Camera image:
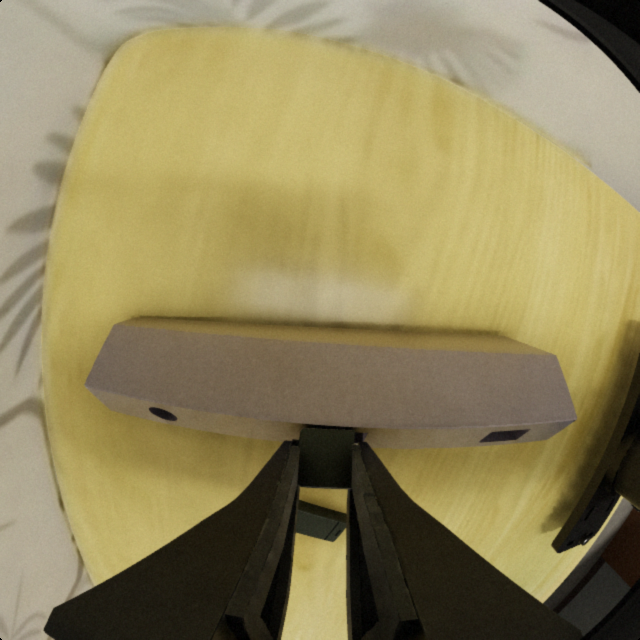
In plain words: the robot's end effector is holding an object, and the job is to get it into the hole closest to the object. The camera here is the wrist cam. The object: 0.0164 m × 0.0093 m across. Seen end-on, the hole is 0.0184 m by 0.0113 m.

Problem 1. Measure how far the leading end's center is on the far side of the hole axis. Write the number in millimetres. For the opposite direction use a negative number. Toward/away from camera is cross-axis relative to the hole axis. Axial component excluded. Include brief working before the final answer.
Leading end at (327, 432), hole at (337, 437)
Gap along the axis ≈ 0.8 mm
Pushed straight in, it lands at (327, 429)
Its miss has a component of 6.7 px closer to the camera
Scale that way ≈ 1.03 px/mm
Offset = 6.7 / 1.03 = 6.5 mm
Answer: -6.5
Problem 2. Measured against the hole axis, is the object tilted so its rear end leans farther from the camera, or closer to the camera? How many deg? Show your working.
If it were straight, the object would be seen about 70° from end-on
It's seen about 76° from end-on
Its rear end leans 76 - 70 = 6° farther from the camera, so its leading end points closer to the camera
Answer: farther, 6°
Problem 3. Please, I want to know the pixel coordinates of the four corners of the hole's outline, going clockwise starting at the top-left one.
(309, 429), (367, 432), (362, 443), (309, 440)
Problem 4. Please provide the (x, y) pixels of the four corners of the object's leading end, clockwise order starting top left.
(300, 426), (354, 429), (351, 436), (301, 434)
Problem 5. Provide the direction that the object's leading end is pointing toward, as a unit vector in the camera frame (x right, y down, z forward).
[0.06, -0.82, 0.57]
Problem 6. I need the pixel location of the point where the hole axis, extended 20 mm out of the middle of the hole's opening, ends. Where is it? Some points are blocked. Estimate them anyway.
(334, 496)
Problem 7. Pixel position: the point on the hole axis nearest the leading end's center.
(337, 439)
